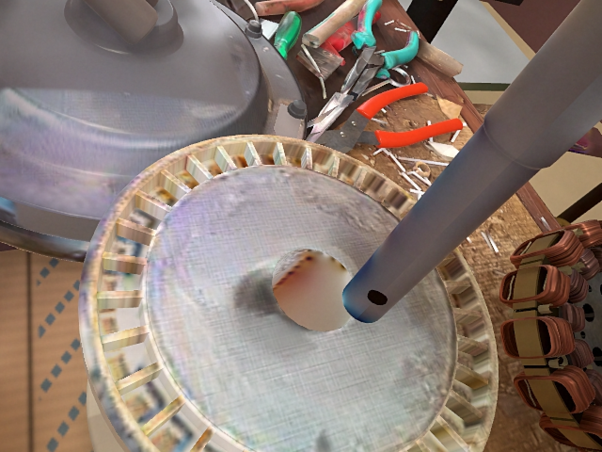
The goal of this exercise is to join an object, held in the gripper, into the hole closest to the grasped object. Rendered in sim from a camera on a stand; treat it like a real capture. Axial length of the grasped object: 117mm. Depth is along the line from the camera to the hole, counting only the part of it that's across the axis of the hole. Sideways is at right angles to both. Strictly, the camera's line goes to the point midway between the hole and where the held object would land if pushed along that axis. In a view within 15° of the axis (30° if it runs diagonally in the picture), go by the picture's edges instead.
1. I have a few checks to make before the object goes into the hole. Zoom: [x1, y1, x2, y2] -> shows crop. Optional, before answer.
[190, 160, 470, 440]
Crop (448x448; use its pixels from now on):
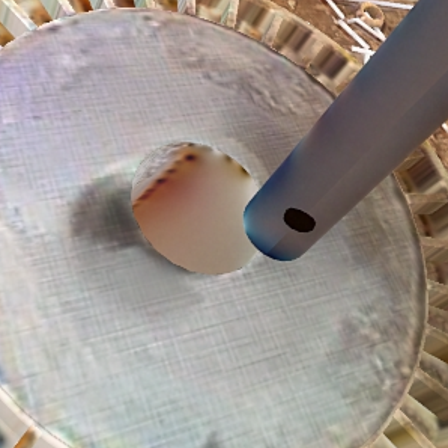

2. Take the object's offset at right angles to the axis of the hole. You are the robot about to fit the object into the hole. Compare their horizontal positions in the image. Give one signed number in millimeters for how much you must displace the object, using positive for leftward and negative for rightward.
+13.1 mm
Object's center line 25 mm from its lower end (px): (341, 158)
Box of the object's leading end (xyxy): [242, 195, 309, 262]
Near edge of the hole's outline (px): (156, 251)
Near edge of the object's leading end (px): (257, 250)
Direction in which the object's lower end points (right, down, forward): [-0.33, 0.58, 0.75]

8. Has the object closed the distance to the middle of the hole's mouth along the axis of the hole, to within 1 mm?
Yes
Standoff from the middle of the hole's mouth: 0.2 mm
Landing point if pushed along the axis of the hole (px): (275, 228)
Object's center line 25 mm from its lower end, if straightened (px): (343, 160)
